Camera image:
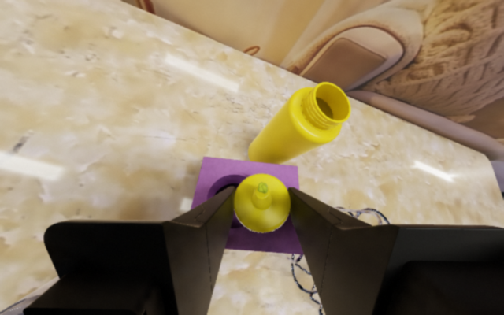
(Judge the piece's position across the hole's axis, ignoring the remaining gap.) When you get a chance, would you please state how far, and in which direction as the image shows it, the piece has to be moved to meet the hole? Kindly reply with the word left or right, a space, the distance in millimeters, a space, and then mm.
left 21.2 mm
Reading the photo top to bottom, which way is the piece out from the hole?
Toward the bottom
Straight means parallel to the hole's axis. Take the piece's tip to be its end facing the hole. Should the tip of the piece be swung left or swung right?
It should be swung left.
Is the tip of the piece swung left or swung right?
It's swung right.
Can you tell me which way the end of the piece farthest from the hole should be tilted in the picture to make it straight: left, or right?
Right
